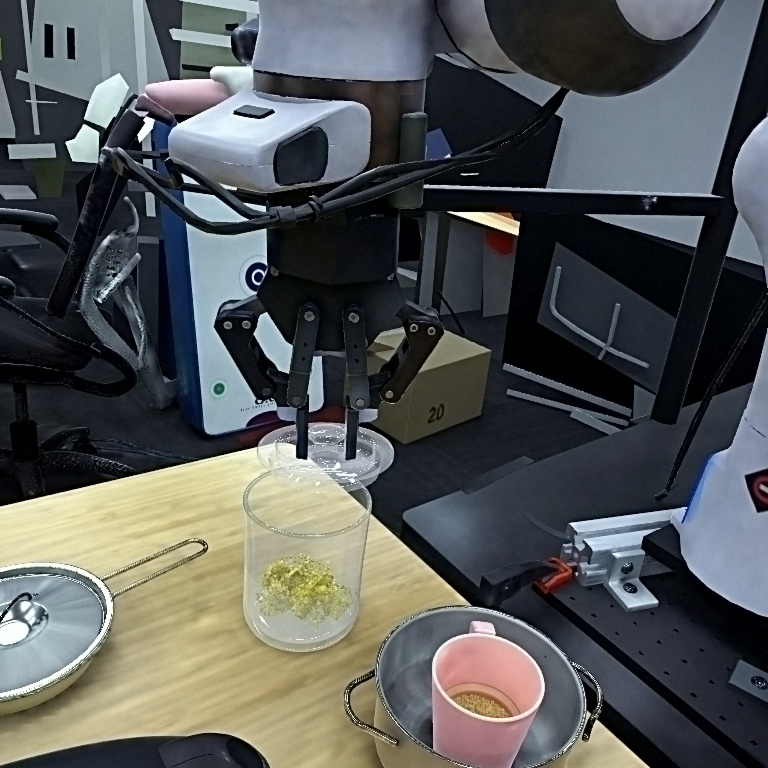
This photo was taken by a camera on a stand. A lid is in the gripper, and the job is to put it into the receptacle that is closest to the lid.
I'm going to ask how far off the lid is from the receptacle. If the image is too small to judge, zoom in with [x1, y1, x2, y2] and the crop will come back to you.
[200, 360, 470, 630]
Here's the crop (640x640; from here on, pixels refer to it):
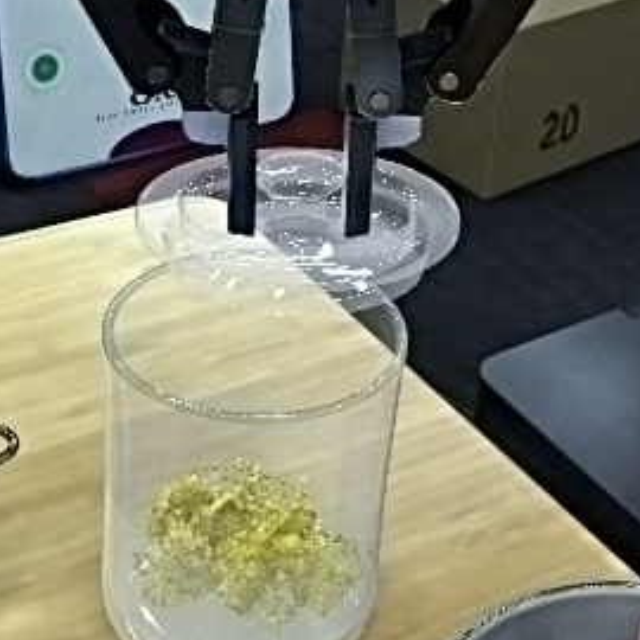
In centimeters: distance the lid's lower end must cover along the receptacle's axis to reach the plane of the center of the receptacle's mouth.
2.34 cm
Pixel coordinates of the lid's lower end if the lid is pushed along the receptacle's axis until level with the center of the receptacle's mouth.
(291, 333)
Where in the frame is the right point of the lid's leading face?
(424, 265)
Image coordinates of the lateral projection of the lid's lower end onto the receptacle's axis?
(261, 255)
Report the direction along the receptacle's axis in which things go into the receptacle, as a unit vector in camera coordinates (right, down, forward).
[-0.10, 0.91, 0.41]
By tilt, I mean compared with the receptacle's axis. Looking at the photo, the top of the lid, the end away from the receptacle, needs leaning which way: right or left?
right
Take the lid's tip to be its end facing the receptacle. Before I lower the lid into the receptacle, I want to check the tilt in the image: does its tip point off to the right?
Yes
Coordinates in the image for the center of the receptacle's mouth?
(256, 326)
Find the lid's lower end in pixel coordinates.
(296, 262)
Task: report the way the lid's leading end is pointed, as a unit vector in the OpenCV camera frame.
[-0.06, 0.96, 0.28]
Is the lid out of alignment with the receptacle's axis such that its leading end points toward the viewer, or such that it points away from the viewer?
Toward
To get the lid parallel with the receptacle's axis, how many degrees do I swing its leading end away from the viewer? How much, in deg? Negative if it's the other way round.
7.8
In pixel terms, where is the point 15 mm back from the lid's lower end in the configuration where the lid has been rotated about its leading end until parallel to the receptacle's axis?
(300, 215)
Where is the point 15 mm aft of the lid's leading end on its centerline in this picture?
(298, 211)
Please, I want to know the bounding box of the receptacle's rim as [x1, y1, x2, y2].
[111, 252, 397, 411]
